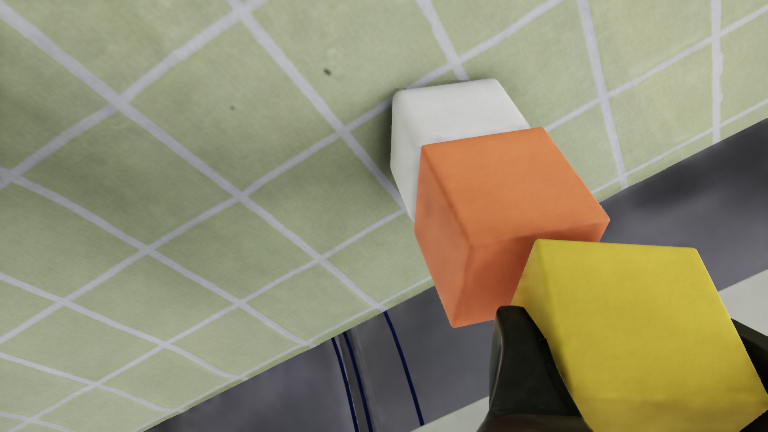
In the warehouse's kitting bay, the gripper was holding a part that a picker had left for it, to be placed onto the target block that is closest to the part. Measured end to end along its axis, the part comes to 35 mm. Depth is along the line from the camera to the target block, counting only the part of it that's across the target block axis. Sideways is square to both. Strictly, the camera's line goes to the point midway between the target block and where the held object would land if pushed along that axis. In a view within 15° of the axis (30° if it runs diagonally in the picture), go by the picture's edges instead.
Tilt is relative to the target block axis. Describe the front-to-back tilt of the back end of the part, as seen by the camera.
Leaning toward the camera
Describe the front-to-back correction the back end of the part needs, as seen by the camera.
Leaning away from the camera
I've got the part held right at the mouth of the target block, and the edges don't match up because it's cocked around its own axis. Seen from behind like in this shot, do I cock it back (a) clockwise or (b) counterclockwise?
b
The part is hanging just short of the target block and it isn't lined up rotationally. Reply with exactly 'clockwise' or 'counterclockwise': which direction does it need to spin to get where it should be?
counterclockwise
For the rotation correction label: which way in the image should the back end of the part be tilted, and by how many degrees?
Right, 13°
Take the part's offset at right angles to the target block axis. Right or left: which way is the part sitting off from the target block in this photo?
right
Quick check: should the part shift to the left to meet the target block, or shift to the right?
It should shift to the left.
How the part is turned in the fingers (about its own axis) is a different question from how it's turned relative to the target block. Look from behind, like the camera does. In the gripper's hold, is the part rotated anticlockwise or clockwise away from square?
It's rotated clockwise by 3 degrees.
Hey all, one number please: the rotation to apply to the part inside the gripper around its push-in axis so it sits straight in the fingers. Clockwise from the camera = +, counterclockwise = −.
-3°
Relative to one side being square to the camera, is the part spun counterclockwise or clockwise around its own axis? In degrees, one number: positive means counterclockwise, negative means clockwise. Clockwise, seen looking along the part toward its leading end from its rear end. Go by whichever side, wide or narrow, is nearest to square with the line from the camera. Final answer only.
-27
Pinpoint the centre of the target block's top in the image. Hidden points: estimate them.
[526, 279]
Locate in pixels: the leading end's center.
[589, 288]
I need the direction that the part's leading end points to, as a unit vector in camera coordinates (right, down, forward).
[0.03, -0.72, 0.69]
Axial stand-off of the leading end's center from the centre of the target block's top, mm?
9 mm
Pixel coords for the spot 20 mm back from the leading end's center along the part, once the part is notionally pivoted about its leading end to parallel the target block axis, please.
[638, 366]
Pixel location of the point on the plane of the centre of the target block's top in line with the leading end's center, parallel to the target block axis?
[570, 258]
